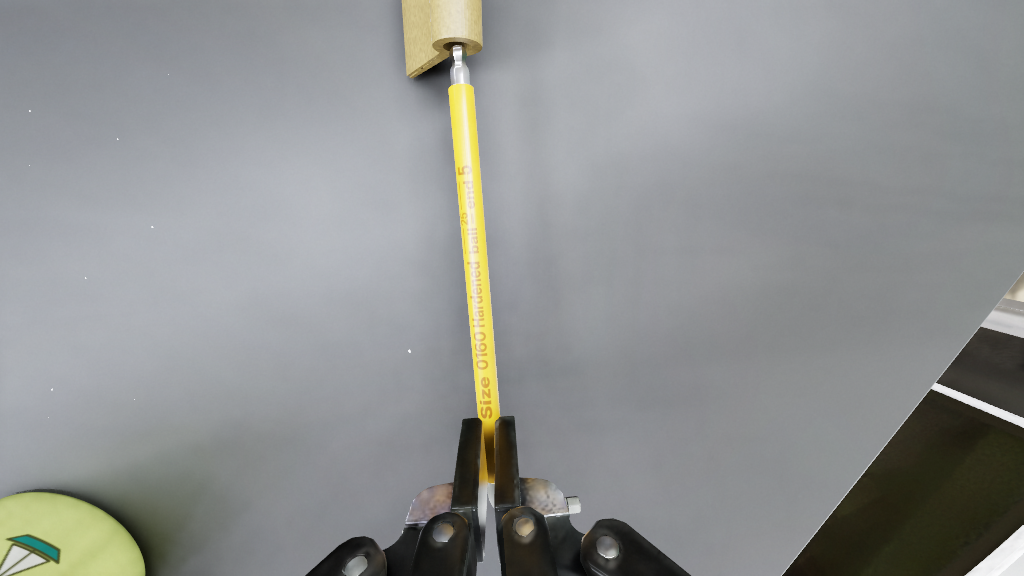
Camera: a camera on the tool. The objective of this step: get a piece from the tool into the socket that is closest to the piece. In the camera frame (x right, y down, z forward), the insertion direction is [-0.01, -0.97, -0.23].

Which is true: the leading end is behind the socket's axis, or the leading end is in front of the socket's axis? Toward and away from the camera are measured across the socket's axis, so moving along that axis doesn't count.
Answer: in front

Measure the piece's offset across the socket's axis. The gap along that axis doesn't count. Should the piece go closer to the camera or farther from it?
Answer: Farther

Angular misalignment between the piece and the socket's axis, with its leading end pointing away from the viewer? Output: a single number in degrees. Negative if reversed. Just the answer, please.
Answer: 5

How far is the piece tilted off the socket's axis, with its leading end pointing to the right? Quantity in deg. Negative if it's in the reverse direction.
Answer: -3

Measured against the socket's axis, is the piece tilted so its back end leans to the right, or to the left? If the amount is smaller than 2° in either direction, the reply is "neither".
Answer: right

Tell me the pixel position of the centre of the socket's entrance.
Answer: (457, 47)

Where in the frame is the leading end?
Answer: (457, 47)

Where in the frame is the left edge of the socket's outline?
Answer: (442, 46)

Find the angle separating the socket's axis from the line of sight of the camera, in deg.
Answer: 71

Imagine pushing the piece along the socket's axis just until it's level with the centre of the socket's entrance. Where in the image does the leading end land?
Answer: (457, 43)

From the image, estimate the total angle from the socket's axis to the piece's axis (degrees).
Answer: 6
